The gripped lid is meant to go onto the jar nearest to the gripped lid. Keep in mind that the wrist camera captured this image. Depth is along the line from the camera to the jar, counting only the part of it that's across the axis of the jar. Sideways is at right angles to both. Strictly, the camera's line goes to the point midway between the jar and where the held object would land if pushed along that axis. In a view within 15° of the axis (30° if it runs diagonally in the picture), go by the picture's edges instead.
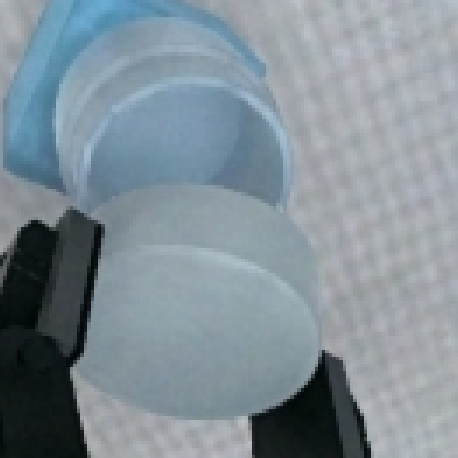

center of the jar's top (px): [187, 184]
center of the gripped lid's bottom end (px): [194, 275]
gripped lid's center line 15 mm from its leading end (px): [186, 332]
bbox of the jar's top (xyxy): [76, 76, 294, 279]
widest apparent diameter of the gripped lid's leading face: 250 px
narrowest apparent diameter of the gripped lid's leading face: 170 px
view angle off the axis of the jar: 26°
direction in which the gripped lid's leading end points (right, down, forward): [0.15, -0.69, 0.71]
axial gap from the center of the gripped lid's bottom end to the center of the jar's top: 0.98 cm
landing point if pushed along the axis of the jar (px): [185, 252]
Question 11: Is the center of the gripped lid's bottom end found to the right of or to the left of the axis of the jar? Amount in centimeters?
left, 0.58 cm
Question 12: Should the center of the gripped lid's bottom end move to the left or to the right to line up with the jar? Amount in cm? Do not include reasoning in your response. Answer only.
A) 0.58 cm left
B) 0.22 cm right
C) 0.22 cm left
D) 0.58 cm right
D
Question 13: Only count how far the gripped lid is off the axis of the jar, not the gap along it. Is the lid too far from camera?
Yes
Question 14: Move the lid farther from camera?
No
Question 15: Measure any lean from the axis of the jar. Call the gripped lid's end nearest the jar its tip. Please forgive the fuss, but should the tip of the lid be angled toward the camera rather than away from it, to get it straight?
No
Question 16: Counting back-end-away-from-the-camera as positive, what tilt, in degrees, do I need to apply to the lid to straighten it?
-10 degrees
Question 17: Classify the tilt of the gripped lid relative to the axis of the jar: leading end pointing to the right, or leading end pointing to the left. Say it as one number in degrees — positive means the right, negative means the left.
21
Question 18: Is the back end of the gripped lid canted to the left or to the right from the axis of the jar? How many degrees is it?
left, 21°
